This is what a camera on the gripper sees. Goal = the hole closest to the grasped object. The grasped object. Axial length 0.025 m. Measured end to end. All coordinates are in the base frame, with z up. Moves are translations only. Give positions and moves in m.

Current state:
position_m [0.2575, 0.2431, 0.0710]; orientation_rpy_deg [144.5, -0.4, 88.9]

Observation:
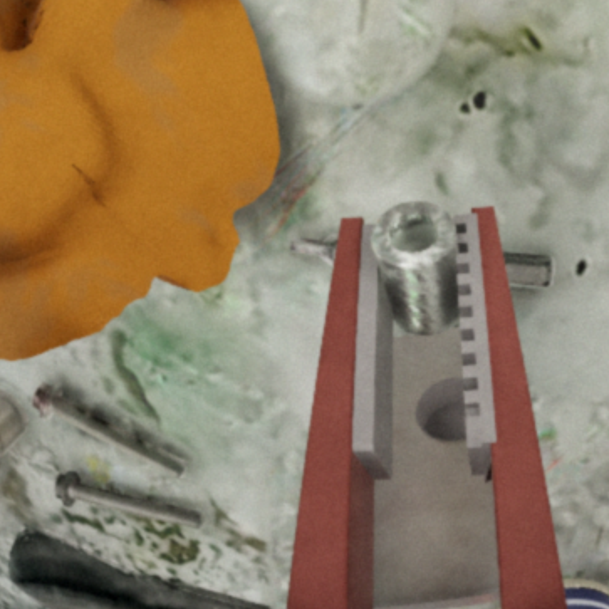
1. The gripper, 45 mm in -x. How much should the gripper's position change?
[-0.0450, 0.0000, 0.0000]
